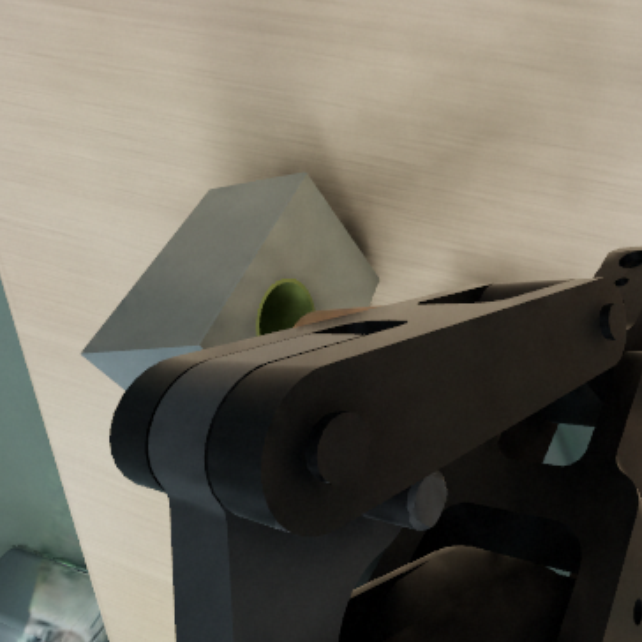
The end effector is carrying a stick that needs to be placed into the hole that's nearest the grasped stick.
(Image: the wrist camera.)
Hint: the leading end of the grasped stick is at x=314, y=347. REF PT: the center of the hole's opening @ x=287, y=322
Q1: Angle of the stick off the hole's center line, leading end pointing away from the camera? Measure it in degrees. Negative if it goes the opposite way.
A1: 12

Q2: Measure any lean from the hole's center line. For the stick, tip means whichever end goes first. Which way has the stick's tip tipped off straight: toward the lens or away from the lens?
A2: Away from the lens, by 12°.

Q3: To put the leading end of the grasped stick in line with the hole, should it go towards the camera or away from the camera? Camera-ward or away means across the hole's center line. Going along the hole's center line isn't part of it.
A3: towards

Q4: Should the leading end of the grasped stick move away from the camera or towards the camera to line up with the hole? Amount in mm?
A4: towards, 5.6 mm

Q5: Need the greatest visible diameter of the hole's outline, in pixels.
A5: 81 px

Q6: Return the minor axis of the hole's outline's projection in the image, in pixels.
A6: 53 px

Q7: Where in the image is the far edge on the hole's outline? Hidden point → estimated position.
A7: x=313, y=321

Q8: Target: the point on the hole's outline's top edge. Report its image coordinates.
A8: x=288, y=282

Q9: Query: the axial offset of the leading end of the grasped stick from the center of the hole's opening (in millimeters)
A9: 6.3 mm

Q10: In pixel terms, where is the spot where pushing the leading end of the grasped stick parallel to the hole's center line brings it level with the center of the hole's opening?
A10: x=298, y=348
